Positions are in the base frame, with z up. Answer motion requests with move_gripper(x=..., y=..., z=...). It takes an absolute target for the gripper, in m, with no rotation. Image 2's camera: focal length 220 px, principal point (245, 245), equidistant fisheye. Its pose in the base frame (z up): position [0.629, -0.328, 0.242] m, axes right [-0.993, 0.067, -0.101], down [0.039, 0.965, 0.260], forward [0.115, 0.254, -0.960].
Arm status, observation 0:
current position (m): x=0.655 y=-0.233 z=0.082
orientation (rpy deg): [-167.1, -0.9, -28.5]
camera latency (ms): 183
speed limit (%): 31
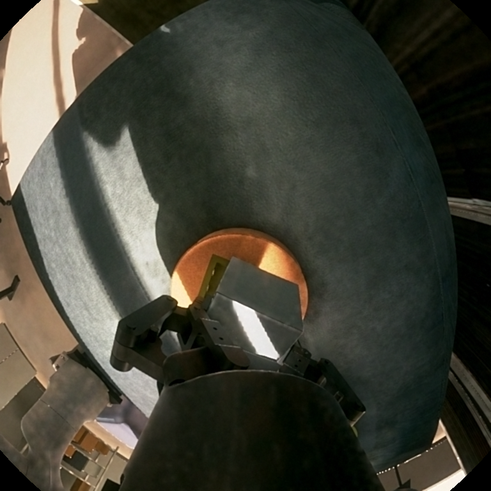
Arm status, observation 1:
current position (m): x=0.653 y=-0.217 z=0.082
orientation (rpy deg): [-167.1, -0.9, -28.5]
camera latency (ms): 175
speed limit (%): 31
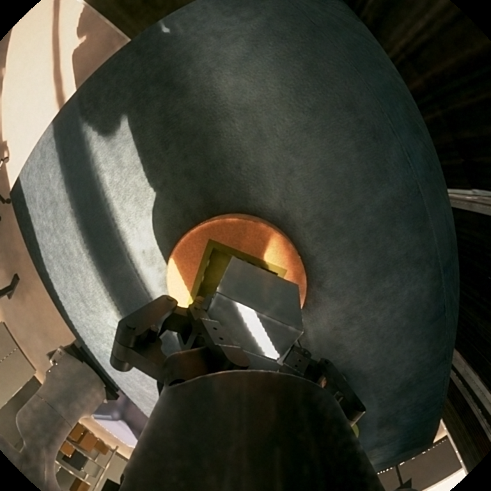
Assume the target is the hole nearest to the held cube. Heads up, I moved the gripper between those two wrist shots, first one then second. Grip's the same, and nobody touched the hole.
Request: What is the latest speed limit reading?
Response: 31%

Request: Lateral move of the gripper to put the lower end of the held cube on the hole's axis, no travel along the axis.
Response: move_gripper(x=0.674, y=-0.218, z=0.082)

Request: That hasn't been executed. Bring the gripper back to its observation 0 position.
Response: move_gripper(x=0.655, y=-0.233, z=0.082)
